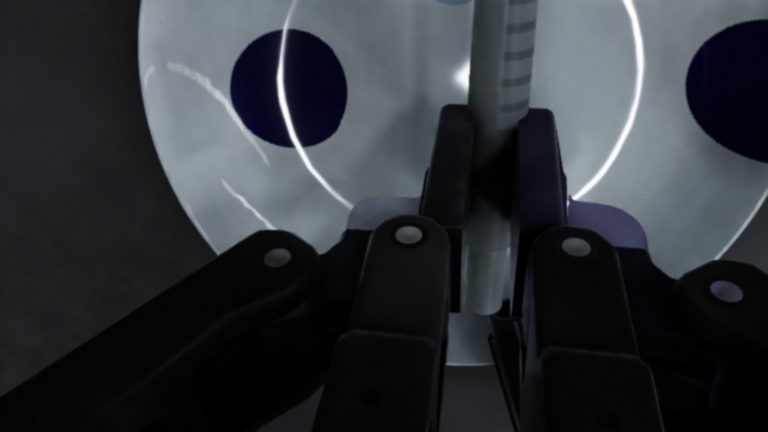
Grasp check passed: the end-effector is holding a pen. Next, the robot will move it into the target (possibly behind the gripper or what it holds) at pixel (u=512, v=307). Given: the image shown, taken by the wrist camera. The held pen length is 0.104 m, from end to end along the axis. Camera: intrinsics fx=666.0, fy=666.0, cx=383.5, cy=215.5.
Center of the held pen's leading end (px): (482, 302)
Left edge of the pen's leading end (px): (464, 303)
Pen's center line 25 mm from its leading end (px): (490, 209)
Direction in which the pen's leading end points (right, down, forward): [0.02, 0.85, 0.52]
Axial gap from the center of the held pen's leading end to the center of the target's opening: 6 mm
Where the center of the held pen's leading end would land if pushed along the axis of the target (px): (488, 324)
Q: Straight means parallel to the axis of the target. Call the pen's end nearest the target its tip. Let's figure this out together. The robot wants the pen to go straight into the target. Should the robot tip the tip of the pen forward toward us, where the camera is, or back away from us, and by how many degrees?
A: Forward toward us, 15 degrees.
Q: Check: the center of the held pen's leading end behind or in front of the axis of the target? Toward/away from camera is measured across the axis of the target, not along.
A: In front
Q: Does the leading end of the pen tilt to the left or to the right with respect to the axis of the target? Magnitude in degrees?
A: 16° left
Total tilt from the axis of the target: 22°
